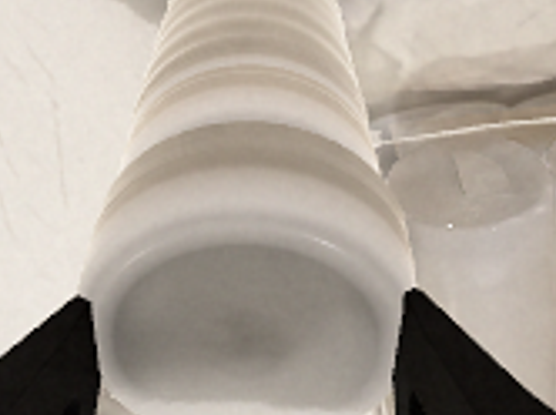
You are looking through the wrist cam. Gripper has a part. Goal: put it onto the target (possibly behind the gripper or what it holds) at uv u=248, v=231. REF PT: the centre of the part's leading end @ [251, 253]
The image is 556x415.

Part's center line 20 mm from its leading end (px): [246, 343]
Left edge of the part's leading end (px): [96, 248]
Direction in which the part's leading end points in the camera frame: [0.02, -0.52, 0.85]
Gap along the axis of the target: 12.3 mm
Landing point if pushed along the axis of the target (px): [252, 211]
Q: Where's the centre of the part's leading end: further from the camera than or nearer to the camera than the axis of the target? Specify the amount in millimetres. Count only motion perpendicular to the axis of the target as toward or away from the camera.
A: Nearer, 4.6 mm
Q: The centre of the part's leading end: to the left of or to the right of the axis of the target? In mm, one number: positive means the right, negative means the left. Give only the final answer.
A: 0.6
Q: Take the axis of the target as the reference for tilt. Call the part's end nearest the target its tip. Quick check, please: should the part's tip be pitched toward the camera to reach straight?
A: No
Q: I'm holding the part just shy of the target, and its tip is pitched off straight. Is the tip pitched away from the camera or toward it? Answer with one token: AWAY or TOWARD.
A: TOWARD
